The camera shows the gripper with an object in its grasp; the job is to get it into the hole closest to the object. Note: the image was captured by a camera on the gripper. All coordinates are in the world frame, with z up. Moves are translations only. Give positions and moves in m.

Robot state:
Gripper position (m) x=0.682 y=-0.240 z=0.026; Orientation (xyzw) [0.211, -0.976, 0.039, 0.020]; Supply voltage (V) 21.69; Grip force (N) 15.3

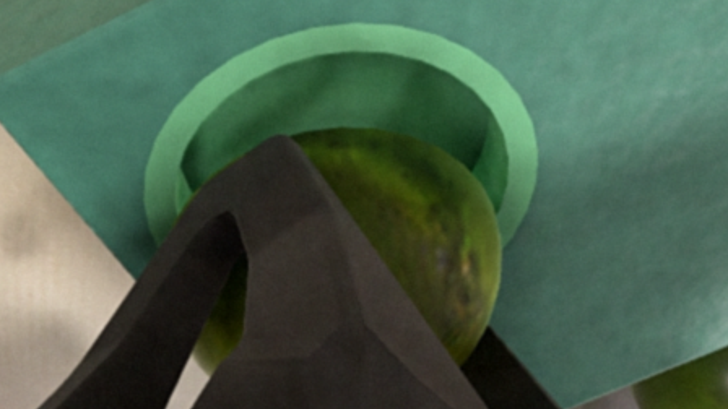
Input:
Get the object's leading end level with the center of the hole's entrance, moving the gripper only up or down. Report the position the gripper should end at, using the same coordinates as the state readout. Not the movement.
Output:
x=0.682 y=-0.240 z=0.019
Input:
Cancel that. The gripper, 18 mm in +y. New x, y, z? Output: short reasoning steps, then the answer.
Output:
Now at x=0.682 y=-0.240 z=0.026
Move by x=0.000 y=0.018 z=0.000
x: 0.682 + 0.000 = 0.682
y: -0.240 + 0.018 = -0.222
z: 0.026 + 0.000 = 0.026
Answer: x=0.682 y=-0.222 z=0.026
